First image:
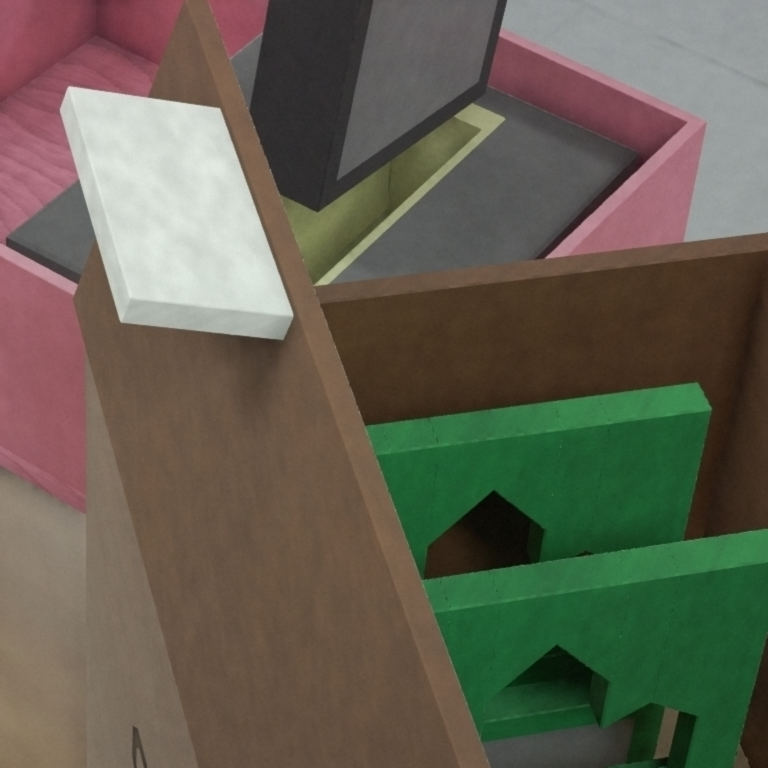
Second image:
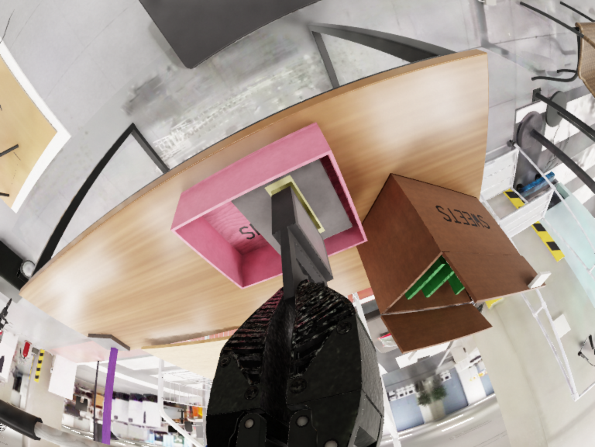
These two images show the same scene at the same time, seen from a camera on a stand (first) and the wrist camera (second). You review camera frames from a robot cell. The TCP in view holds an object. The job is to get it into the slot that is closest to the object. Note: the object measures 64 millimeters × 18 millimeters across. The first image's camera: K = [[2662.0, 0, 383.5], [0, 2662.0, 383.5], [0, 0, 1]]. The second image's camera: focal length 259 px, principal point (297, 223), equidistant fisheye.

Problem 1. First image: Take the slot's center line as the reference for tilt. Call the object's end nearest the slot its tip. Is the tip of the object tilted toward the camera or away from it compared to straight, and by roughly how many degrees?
Toward the camera, 7°

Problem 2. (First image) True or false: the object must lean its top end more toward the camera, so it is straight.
True

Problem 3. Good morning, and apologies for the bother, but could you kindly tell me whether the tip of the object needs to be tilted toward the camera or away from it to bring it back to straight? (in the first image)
Away

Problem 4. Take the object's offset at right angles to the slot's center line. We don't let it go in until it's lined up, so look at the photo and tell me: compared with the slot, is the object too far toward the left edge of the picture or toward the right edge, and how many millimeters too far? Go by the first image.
Toward the right edge, 2.2 mm

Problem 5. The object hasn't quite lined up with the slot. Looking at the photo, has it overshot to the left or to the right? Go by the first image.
It has overshot to the right.

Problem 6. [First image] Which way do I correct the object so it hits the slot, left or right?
left

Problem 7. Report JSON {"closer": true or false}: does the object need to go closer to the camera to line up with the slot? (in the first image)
{"closer": true}

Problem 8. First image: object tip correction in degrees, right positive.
6

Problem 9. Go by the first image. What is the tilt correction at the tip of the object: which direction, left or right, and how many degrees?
Right, 6°
